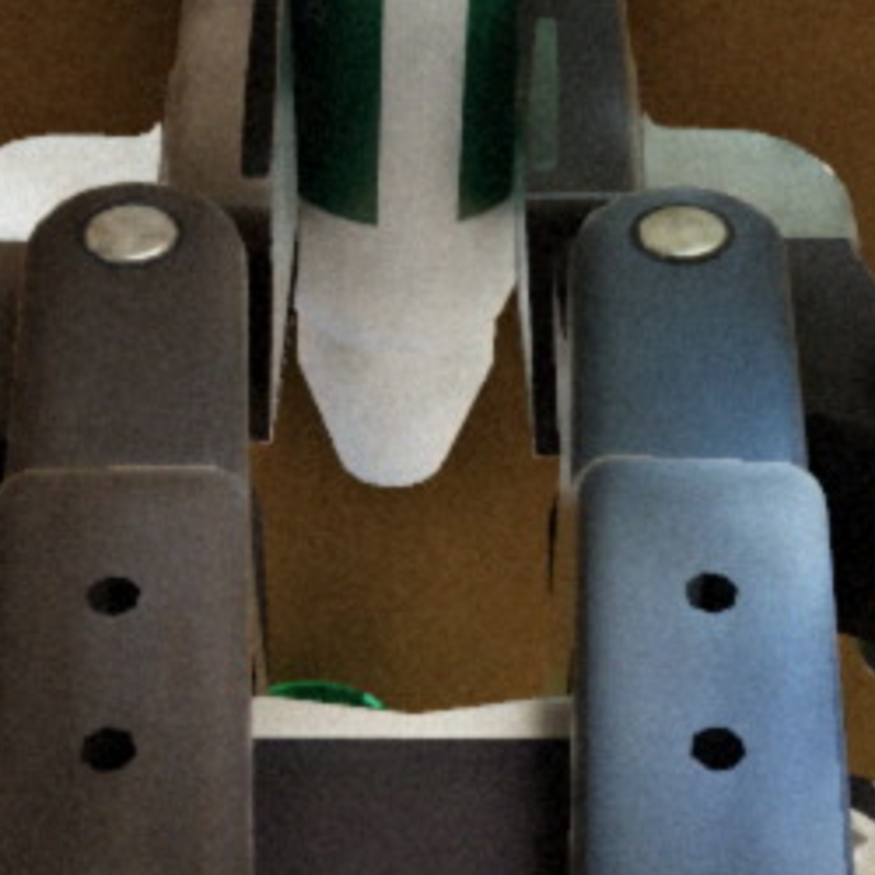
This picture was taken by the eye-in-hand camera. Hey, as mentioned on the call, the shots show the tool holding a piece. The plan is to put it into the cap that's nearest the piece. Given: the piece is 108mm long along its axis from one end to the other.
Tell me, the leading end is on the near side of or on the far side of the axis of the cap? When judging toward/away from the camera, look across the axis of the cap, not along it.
far side

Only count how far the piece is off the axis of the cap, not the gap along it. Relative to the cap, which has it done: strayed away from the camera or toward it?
away
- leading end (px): (391, 450)
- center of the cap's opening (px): (309, 750)
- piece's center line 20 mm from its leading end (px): (398, 243)
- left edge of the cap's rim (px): (219, 749)
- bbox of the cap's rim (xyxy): [219, 685, 397, 817]
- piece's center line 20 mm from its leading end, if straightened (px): (396, 240)
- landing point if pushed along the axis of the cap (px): (385, 731)
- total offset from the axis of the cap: 7 mm
